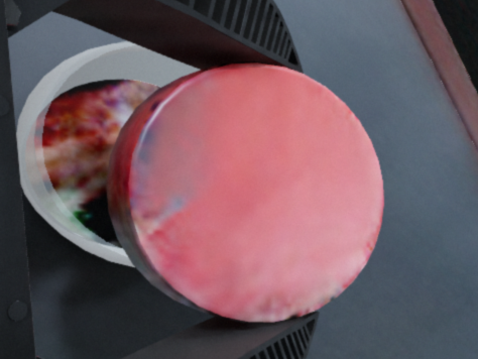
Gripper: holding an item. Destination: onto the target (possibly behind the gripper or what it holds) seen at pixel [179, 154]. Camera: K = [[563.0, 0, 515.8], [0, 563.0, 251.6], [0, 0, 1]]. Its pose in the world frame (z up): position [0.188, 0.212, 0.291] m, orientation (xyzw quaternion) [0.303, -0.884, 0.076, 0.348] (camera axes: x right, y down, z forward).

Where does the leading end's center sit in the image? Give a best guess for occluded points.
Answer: [252, 195]

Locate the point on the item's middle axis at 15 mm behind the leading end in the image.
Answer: [277, 195]

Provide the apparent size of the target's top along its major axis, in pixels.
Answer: 260 px

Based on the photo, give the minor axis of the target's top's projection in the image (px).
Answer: 220 px

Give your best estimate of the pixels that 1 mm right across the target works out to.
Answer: 4.0

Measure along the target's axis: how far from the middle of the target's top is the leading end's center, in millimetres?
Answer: Can't tell exactly when looking along the axis: roughly 0 to 20 mm. A look from the side would settle it.

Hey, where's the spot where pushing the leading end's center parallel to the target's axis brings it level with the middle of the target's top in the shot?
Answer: [242, 195]

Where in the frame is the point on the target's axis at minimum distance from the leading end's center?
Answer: [187, 153]

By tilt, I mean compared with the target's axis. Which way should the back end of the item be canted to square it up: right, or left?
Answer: It should be canted left.

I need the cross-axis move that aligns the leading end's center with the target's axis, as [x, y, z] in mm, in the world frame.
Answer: [19.6, 1.5, 0.0]

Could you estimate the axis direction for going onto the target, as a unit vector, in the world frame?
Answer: [0.00, 0.00, -1.00]

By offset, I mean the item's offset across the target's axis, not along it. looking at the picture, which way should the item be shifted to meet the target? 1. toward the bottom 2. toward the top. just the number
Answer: 2

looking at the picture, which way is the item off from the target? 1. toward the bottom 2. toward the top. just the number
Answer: 1

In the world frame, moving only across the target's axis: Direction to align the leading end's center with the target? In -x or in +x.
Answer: +x
